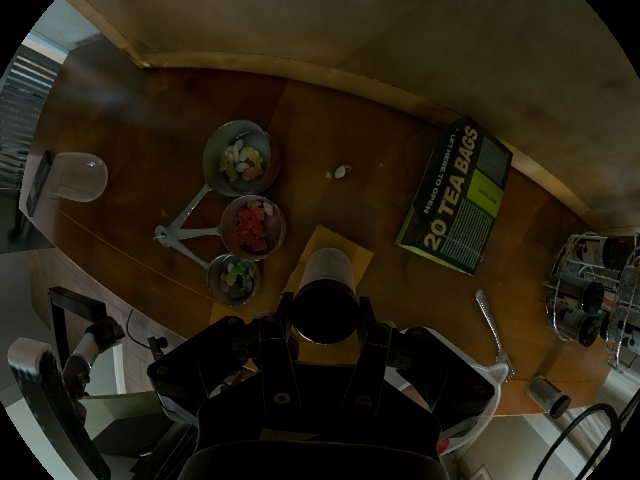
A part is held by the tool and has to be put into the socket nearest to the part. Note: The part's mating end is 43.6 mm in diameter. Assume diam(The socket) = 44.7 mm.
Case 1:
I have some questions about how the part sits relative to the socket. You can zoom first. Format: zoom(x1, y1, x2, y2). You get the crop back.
zoom(260, 200, 390, 330)
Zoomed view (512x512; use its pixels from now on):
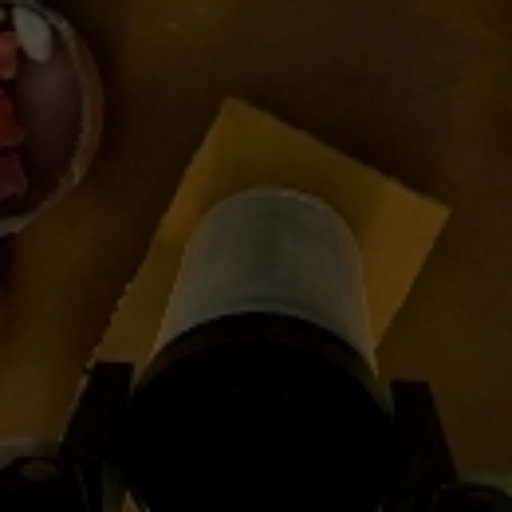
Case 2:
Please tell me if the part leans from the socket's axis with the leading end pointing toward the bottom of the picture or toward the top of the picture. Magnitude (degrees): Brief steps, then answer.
Leading end at [272, 268]
50 mm back along its center line: [265, 359]
If it were straight, that would be at [267, 312]
The difference has a component of 47.9 px toward the bottom of the picture
At about 4.9 px/mm, that's 47.9 / 4.9 = 9.8 mm
Its tail end leans asin(9.8 / 50) = 11° that way, so its leading end points toward the top of the picture
Answer: up, 11°
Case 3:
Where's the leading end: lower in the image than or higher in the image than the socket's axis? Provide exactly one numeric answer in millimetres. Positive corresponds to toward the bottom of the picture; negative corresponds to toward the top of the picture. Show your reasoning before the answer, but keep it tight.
Leading end at [272, 268], socket at [273, 273]
Gap along the axis ≈ 7.7 mm
Pushed straight in, it lands at [272, 263]
Its miss has a component of 9.5 px toward the top of the picture
Scale that way ≈ 3.86 px/mm
Offset = 9.5 / 3.86 = 2.5 mm
Answer: -2.5
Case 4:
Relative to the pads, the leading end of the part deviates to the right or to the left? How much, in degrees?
right, 1°
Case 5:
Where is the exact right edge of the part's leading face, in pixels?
[359, 269]
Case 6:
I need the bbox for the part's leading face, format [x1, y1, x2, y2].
[186, 185, 359, 346]
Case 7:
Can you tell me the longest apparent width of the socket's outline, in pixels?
175 px
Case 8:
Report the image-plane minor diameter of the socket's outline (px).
171 px
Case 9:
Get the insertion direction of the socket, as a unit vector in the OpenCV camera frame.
[0.05, -0.06, 1.00]
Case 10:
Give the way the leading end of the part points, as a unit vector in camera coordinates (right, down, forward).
[0.06, -0.25, 0.97]
